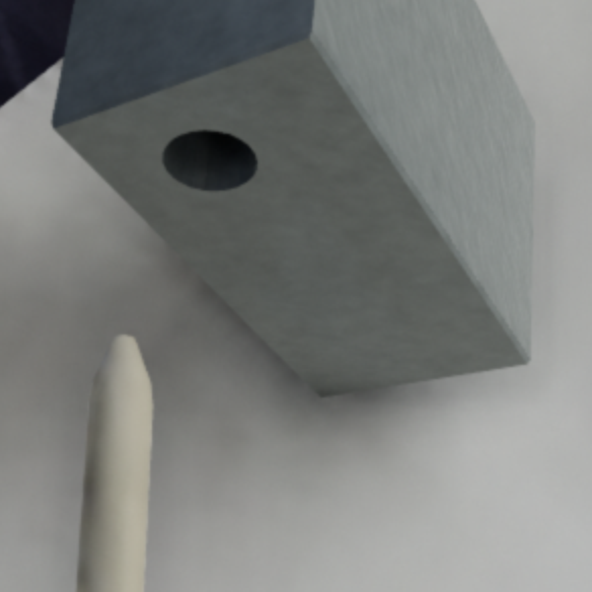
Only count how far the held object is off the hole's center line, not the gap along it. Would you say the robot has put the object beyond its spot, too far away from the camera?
Yes
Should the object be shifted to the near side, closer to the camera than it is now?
Yes
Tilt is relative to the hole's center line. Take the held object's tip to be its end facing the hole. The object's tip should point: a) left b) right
b
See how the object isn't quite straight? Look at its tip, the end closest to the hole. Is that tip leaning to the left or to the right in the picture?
Left
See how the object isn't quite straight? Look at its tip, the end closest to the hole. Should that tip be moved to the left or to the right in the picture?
Right
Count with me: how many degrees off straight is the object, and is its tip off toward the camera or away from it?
6 degrees, toward the camera.
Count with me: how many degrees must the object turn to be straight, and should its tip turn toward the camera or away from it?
6 degrees, away from the camera.
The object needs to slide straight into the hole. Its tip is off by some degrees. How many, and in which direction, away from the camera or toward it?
6 degrees, toward the camera.
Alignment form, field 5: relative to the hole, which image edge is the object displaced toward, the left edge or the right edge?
Left edge
